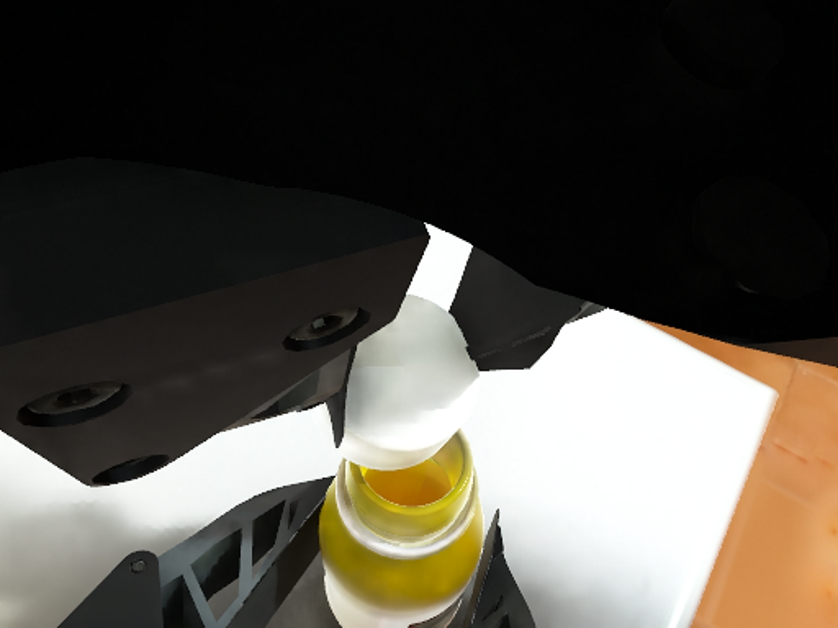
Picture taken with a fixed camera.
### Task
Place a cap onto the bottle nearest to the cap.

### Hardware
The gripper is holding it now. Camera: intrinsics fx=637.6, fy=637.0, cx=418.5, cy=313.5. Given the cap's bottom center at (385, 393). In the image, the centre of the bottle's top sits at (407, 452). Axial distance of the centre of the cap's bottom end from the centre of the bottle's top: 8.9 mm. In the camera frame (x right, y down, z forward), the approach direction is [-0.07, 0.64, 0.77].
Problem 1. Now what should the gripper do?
Swing the cap's top 8° left and 14° farther from the camera, pivoting on its bottom. Move the cap 5.6 mm right and 8.2 mm closer to the camera. Then guide it straight on.
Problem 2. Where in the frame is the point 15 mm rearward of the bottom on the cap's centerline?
(398, 368)
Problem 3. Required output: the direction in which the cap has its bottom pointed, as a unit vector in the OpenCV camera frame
[-0.20, 0.42, 0.89]
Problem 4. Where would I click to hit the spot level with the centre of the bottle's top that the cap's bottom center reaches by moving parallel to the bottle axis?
(384, 415)
